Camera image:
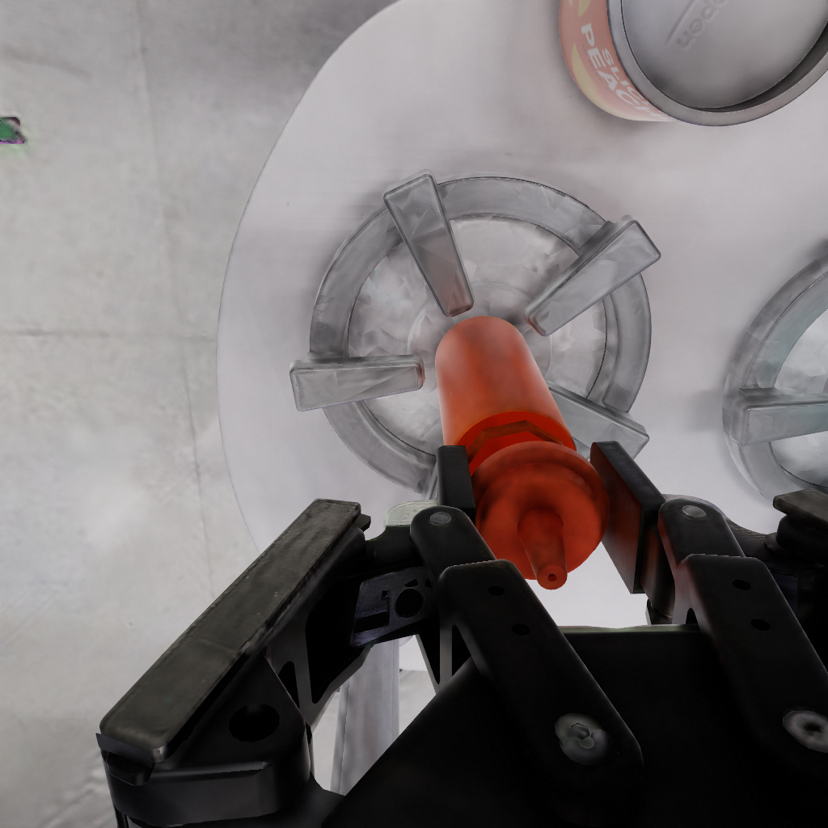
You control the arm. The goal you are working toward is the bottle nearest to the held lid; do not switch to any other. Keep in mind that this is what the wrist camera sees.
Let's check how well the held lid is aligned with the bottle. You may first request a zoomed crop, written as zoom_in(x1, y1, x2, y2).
zoom_in(370, 320, 670, 620)
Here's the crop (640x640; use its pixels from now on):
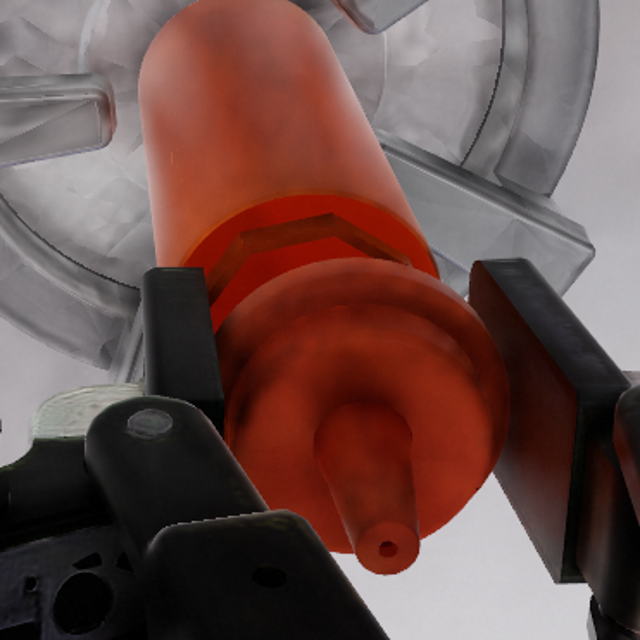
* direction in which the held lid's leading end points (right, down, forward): [0.01, -0.32, 0.95]
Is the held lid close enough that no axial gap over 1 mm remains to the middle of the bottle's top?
no
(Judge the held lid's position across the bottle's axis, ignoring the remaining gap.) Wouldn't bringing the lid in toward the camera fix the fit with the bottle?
Yes
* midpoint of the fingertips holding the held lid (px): x=329, y=331
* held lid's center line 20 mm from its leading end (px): x=378, y=484
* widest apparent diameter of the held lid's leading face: 305 px
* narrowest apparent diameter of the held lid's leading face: 270 px
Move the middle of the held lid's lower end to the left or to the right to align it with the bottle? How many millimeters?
left, 1.9 mm
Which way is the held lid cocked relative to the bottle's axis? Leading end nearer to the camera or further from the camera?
further
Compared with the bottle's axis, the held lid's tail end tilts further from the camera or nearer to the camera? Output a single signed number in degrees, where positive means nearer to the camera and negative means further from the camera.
7
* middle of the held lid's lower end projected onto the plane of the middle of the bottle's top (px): x=329, y=344
